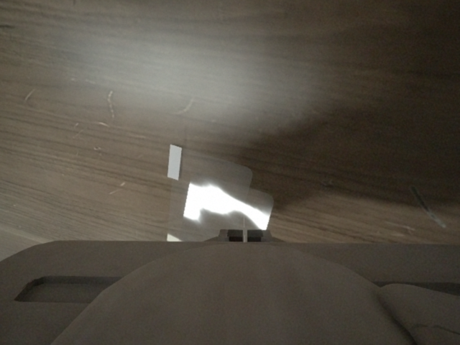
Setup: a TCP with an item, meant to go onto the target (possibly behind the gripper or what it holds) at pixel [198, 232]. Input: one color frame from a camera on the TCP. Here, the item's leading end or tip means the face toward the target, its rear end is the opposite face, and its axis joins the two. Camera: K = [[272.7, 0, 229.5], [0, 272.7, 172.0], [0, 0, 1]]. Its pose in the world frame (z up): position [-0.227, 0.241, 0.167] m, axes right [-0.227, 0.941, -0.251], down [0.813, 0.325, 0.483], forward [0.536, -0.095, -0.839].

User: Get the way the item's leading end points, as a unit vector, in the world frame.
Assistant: [0.25, 0.06, -0.97]
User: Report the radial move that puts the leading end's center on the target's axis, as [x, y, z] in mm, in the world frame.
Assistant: [-4.2, -22.3, 0.0]
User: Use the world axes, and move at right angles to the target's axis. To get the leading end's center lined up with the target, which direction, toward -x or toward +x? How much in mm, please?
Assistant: 4.2 mm -x
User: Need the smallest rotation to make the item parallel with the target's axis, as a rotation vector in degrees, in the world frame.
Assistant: [-3, 14, 0]
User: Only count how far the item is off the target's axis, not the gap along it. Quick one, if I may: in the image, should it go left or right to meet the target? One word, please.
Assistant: left
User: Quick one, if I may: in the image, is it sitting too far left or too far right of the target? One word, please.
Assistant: right
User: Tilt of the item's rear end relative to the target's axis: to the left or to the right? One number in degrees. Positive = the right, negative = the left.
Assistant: -5
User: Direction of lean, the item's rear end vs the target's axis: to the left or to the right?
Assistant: left
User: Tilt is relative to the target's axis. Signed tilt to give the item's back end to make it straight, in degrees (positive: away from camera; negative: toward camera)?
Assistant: +14°
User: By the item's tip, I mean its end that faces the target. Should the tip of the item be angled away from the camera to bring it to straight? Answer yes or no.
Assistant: no
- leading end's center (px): [210, 273]
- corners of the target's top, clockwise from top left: [170, 143], [254, 168], [220, 296], [160, 275]
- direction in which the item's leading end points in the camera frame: [0.24, -0.25, 0.94]
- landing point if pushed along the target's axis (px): [222, 244]
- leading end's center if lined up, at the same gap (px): [184, 259]
